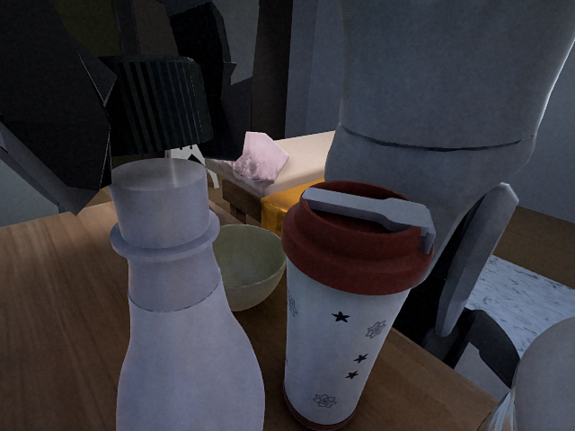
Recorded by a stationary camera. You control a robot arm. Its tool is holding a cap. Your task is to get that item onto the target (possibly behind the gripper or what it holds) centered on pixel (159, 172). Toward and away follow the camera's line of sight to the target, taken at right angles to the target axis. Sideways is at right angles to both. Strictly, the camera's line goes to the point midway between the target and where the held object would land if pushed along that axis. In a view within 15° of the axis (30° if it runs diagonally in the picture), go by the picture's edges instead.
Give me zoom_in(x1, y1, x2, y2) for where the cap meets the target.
zoom_in(40, 80, 230, 270)
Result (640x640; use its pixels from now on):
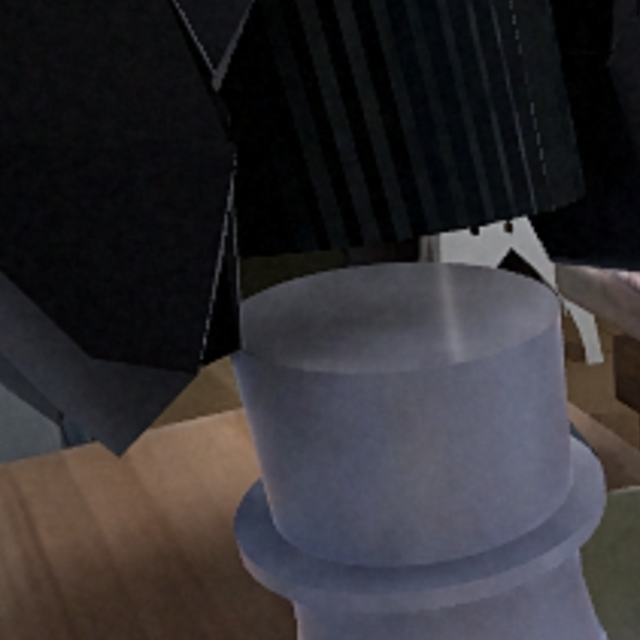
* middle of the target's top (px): x=401, y=310
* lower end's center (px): x=389, y=217
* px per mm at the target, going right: 12.8
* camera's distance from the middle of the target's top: 9.0 cm
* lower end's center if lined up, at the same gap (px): x=386, y=217
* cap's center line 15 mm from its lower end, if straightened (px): x=357, y=15
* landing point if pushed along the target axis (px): x=404, y=310
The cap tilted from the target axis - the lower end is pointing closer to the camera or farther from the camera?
closer
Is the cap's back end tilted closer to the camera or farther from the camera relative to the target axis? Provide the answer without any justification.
farther
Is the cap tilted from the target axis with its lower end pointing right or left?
right
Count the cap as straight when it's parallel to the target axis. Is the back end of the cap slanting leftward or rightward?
It slants leftward.
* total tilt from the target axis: 11 deg
